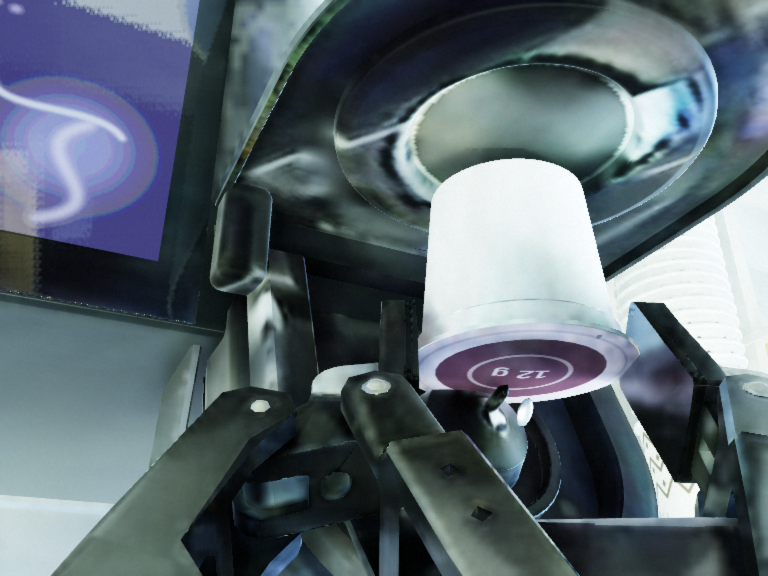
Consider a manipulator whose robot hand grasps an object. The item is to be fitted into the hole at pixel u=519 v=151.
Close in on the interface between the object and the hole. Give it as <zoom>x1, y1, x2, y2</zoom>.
<zoom>298, 0, 768, 470</zoom>
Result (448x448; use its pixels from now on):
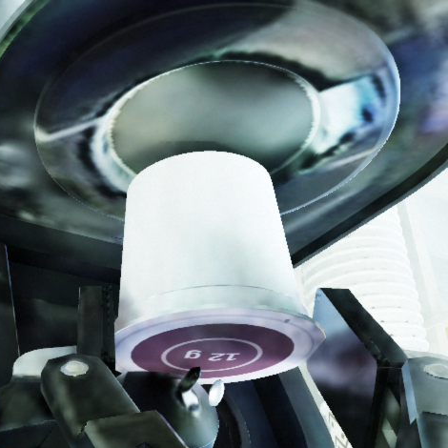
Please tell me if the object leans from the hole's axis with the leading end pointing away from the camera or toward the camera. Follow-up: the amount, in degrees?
toward, 1°
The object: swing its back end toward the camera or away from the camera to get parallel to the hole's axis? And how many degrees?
toward, 1°
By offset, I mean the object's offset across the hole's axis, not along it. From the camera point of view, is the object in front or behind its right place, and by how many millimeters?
Behind, 15.5 mm
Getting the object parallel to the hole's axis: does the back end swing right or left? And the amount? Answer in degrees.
0°
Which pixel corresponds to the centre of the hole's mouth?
[211, 144]
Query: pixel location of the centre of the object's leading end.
[198, 190]
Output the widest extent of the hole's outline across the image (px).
234 px
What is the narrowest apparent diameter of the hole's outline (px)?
138 px
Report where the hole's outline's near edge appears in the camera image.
[205, 64]
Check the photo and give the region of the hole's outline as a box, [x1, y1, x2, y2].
[98, 63, 329, 205]
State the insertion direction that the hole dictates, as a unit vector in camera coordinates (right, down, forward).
[0.00, -0.89, 0.45]
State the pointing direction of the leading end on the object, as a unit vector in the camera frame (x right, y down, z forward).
[0.00, -0.90, 0.44]
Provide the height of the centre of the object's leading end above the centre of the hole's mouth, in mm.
2.7 mm
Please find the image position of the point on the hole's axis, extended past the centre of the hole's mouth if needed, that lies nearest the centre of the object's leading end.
[212, 153]
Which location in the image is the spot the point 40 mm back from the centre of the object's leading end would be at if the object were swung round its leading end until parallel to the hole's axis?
[210, 335]
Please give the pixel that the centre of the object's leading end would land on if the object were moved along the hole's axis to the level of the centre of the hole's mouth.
[197, 182]
